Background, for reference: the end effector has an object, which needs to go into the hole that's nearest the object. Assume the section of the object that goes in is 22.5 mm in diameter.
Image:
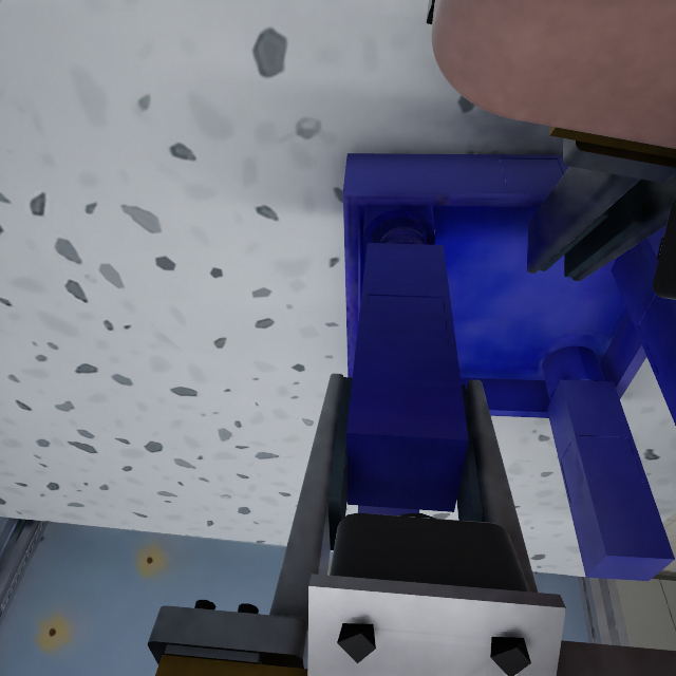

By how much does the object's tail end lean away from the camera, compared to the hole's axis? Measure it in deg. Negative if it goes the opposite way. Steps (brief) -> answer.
If it were straight, the object would be seen about 38° from end-on
It's seen about 28° from end-on
Its tail end leans 38 - 28 = 10° closer to the camera, so its leading end points farther from the camera
=> -10

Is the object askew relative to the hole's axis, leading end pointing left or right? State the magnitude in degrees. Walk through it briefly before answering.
Leading end at (402, 247)
50 mm back along its center line: (403, 310)
If it were straight, that would be at (404, 328)
The difference has a component of 1.1 px left
At about 2.66 px/mm, that's 1.1 / 2.66 = 0.4 mm
Its tail end leans asin(0.4 / 50) = 0° that way
=> 0 degrees

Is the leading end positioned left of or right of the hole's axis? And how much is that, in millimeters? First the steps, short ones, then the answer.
Leading end at (402, 247), hole at (398, 240)
Gap along the axis ≈ 4.8 mm
Pushed straight in, it lands at (402, 240)
Its miss has a component of 4.0 px right
Scale that way ≈ 2.22 px/mm
Offset = 4.0 / 2.22 = 1.8 mm
=> 1.8 mm right
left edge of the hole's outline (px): (371, 241)
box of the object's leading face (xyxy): [380, 226, 426, 266]
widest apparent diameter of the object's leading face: 46 px
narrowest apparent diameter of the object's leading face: 41 px
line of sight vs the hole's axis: 38 degrees
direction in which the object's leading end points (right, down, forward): [0.09, -0.61, 0.79]
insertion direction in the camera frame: [0.07, -0.74, 0.67]
